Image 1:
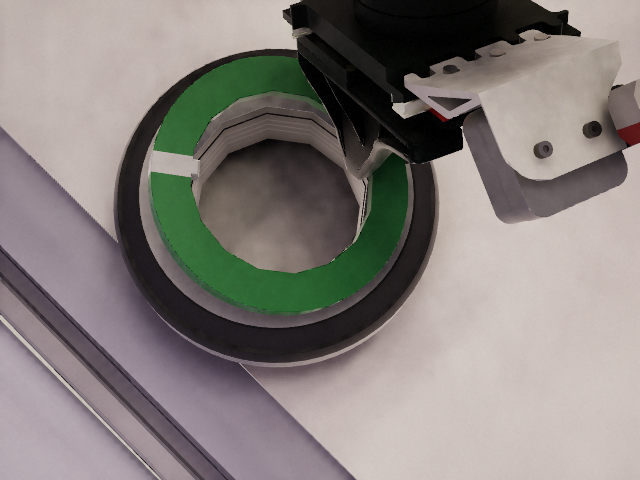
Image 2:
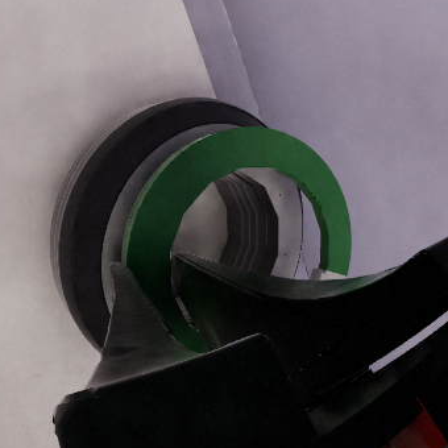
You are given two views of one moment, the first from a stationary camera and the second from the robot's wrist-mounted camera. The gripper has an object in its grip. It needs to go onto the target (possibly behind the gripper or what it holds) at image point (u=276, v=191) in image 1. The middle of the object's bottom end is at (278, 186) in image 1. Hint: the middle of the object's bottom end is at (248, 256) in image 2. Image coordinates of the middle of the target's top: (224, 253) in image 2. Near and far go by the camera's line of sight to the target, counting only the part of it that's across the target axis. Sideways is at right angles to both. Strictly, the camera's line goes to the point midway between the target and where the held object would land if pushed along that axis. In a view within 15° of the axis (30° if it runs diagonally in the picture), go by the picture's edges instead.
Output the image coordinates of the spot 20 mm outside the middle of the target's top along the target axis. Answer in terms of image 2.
(250, 263)

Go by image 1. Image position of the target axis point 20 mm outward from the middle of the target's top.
(276, 180)

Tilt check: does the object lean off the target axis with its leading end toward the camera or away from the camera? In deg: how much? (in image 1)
1 degree away

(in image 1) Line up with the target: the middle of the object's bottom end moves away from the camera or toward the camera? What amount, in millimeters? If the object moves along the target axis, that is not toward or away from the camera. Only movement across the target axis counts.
3 mm away

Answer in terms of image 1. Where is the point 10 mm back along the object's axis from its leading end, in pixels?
(283, 181)

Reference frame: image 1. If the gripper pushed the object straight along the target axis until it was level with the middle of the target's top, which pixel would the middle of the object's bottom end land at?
(278, 197)

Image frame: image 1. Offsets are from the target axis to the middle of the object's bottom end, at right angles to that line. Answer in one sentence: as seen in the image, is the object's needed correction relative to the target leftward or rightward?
Its needed correction is leftward.

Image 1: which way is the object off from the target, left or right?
right

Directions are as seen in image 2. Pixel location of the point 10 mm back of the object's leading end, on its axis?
(259, 260)

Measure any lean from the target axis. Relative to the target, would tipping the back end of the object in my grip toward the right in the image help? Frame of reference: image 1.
No

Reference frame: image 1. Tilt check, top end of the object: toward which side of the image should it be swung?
Left

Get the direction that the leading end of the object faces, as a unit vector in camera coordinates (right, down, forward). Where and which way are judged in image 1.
[-0.28, 0.21, 0.94]

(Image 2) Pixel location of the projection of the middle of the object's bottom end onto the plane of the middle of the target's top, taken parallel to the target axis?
(224, 248)

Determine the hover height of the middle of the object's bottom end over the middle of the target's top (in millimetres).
18
